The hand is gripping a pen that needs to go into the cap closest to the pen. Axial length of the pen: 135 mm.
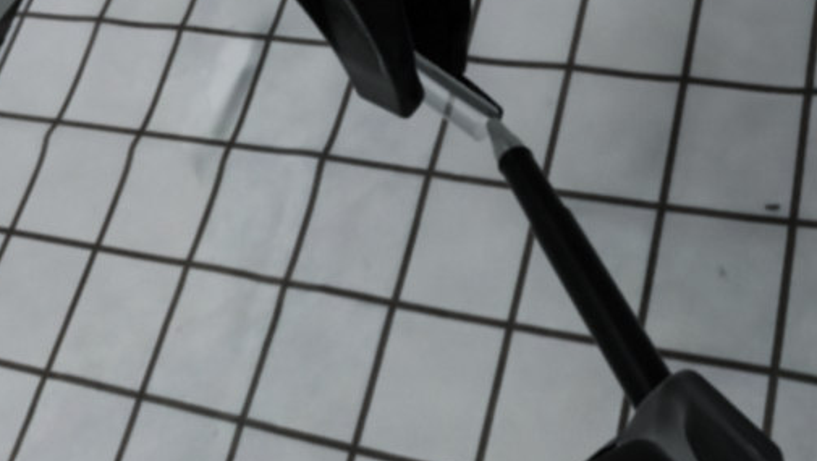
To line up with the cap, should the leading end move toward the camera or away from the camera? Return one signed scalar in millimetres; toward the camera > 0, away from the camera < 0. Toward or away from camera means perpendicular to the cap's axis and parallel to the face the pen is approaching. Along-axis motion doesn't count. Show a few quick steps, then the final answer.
Leading end at (492, 122), cap at (486, 125)
Gap along the axis ≈ 4.0 mm
Pushed straight in, it lands at (480, 114)
Its miss has a component of 11.1 px toward the camera
Scale that way ≈ 1.85 px/mm
Offset = 11.1 / 1.85 = 6.0 mm
So: -6.0
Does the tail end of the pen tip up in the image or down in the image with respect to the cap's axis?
down
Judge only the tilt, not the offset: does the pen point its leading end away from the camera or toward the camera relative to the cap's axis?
away
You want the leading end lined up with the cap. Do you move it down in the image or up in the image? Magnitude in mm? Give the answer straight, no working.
down, 1.3 mm
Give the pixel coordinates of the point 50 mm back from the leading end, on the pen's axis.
(577, 265)
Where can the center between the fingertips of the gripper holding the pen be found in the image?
(693, 453)
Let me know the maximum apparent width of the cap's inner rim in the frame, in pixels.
36 px
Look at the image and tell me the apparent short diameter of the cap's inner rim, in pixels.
16 px
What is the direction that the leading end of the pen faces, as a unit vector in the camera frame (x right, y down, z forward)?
[-0.32, -0.69, 0.64]
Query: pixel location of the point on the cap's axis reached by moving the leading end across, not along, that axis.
(498, 133)
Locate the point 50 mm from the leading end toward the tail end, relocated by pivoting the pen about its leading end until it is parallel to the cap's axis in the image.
(659, 240)
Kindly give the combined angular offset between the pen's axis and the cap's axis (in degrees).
29 degrees
